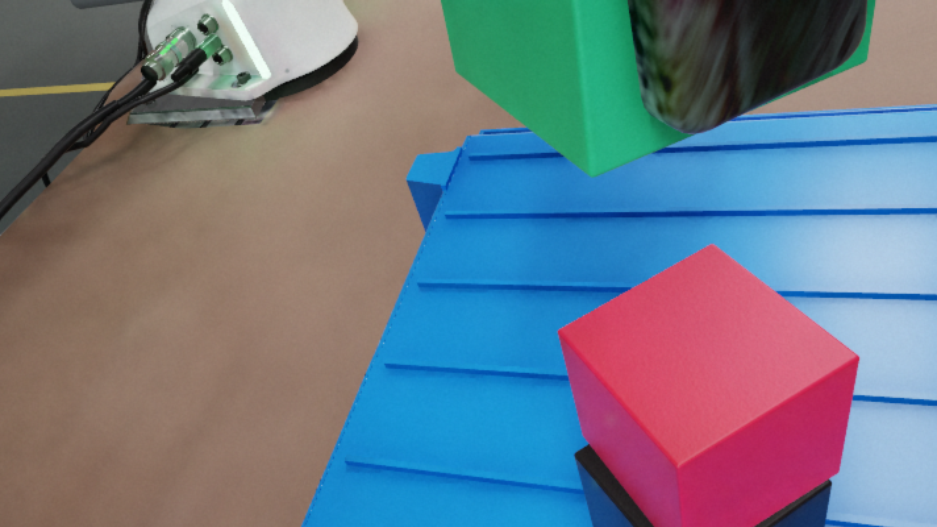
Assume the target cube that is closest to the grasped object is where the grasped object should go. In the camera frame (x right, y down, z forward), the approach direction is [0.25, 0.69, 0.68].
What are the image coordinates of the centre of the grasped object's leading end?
(639, 68)
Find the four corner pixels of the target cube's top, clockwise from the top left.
(554, 329), (712, 240), (863, 356), (677, 469)
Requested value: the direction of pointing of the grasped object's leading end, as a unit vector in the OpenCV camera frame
[0.20, 0.76, 0.62]
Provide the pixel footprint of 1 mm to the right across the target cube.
6.1
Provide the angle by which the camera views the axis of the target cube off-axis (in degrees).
39.5
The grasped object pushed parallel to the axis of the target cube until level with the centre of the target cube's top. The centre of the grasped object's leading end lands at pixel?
(665, 349)
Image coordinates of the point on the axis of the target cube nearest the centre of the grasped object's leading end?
(683, 55)
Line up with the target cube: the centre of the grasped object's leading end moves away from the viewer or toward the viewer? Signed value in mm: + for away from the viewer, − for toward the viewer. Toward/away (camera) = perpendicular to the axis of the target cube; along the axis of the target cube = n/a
2
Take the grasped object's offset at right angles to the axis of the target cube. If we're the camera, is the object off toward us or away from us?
toward us
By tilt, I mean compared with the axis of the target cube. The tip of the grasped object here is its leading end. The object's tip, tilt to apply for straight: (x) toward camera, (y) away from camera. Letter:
y
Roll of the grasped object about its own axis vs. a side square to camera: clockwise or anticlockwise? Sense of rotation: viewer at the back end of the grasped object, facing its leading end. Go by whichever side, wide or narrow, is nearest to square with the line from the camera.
anticlockwise
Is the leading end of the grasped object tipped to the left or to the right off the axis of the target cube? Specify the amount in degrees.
2.0 degrees left
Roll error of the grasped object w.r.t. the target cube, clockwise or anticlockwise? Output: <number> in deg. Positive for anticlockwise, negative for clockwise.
-1.3
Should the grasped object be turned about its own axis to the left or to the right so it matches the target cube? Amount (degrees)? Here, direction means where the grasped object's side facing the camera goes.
1.3 degrees right
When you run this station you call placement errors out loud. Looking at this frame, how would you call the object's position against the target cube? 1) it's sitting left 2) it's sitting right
1
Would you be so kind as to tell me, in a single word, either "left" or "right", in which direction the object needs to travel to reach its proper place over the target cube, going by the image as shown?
right
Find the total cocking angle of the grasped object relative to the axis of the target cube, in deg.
6.0
